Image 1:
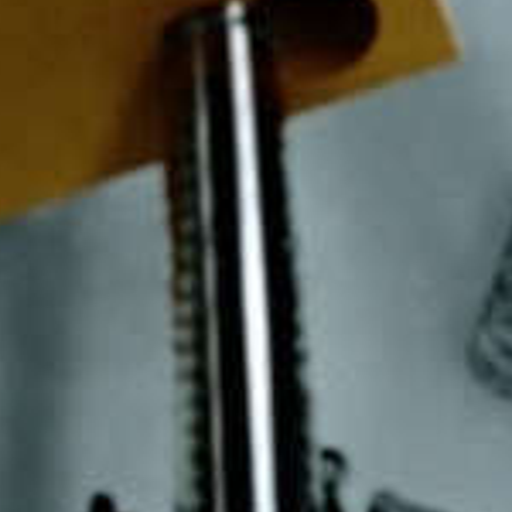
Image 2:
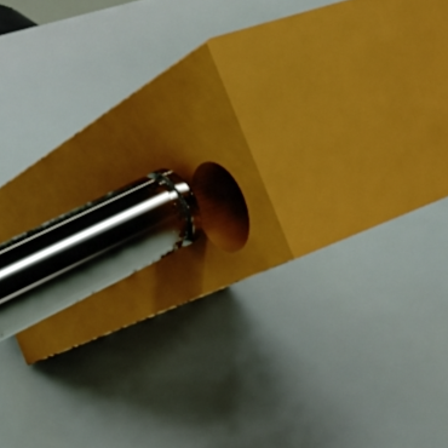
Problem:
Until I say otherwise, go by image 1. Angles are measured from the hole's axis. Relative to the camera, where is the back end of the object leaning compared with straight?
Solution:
Away from the camera

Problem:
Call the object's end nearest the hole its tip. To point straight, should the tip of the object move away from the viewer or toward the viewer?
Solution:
away

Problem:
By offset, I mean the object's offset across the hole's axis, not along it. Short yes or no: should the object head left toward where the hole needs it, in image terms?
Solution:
No
